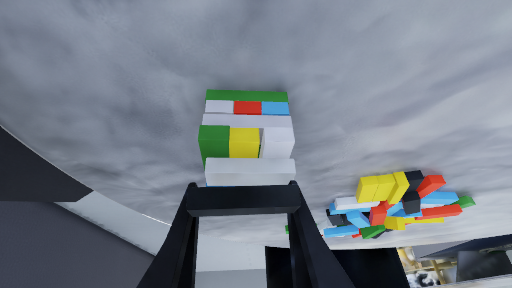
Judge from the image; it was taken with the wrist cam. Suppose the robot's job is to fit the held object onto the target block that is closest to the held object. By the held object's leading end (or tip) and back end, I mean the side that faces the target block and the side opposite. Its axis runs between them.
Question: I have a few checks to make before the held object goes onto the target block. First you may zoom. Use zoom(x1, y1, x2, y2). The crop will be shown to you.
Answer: zoom(130, 100, 300, 270)
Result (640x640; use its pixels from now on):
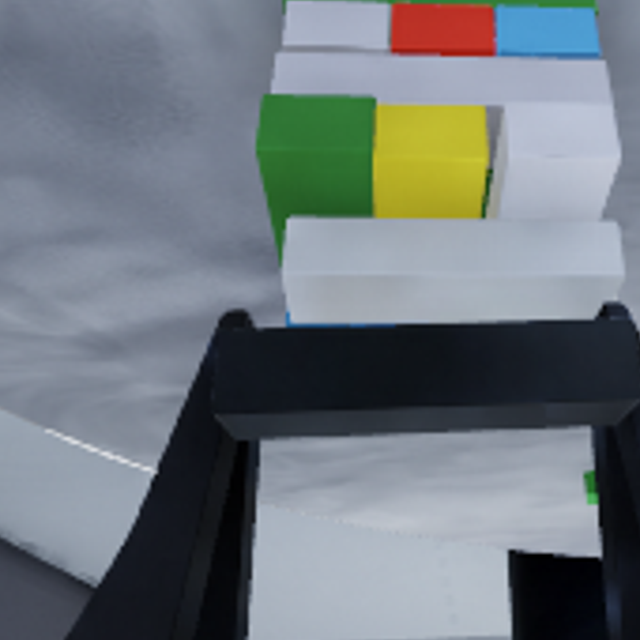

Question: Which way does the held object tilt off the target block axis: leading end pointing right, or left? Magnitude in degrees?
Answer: 1° left

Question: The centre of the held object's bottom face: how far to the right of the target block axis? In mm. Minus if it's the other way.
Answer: 0

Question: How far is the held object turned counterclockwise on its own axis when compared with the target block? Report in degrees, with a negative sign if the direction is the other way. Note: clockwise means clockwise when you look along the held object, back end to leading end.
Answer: 1

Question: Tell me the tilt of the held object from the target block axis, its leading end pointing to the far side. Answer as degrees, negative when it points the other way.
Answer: -8

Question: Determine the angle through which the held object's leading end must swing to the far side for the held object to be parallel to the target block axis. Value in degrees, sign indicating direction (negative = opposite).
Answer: 8
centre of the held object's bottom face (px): [428, 341]
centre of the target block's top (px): [429, 190]
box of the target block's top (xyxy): [370, 156, 491, 219]
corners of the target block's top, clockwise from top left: [370, 156], [491, 158], [482, 219], [372, 218]
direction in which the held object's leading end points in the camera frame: [-0.05, -0.88, 0.47]
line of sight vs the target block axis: 56°
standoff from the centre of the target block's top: 24 mm
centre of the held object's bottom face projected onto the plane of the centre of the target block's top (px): [427, 190]
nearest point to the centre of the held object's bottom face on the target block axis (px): [430, 340]
